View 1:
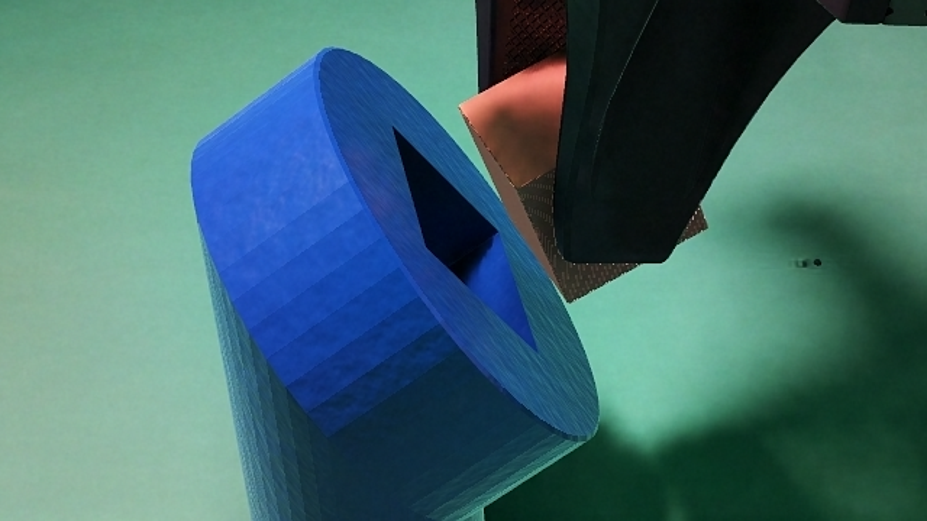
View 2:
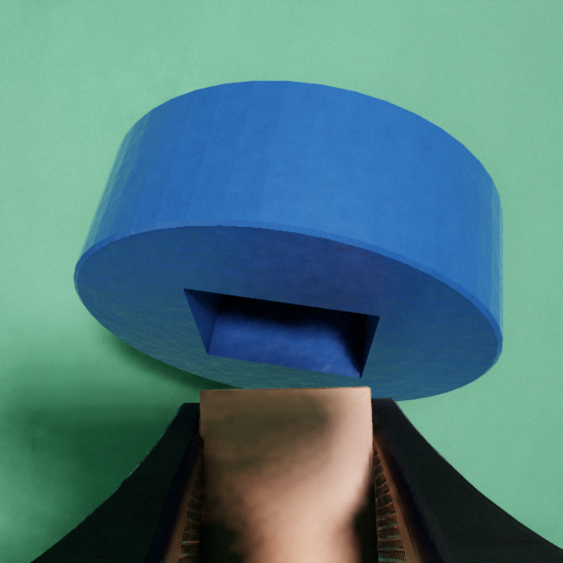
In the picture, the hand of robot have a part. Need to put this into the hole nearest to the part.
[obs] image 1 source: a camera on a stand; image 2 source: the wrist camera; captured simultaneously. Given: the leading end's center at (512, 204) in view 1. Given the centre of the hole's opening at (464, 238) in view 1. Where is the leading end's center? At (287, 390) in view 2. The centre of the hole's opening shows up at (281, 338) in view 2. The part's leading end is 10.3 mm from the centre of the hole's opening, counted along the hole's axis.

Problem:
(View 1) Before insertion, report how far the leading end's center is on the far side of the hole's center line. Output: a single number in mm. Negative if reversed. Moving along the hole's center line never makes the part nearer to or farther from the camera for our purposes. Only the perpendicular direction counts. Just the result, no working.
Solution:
+3
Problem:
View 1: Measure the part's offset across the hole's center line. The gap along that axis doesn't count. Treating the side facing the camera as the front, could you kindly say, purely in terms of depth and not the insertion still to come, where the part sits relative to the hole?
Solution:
Behind it
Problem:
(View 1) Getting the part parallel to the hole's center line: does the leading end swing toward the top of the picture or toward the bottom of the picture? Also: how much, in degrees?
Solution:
Down, 6°
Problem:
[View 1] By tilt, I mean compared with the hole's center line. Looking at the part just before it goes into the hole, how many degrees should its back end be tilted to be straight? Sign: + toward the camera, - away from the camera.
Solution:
+18°
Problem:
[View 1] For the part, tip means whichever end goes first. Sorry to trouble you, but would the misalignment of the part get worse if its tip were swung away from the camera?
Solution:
No
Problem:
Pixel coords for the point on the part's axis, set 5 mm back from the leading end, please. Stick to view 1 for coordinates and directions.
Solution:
(536, 191)
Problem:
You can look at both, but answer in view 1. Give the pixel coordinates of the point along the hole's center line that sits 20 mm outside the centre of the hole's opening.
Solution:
(553, 178)
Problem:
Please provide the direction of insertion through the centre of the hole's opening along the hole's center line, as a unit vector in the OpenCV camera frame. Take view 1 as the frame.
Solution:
[-0.80, 0.55, 0.26]
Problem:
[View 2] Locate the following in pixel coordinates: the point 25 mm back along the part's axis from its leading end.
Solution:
(289, 520)
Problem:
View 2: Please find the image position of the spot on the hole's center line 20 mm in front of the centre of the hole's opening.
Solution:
(264, 433)
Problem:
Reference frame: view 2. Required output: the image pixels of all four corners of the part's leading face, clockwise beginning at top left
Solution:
(199, 389), (370, 386), (356, 390), (221, 393)
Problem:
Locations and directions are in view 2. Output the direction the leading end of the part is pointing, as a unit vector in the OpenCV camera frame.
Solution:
[-0.02, -0.98, 0.20]
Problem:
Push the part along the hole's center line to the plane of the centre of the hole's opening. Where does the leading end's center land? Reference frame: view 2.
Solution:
(294, 343)
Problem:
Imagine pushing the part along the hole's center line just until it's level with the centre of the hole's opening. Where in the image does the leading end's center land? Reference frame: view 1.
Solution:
(467, 235)
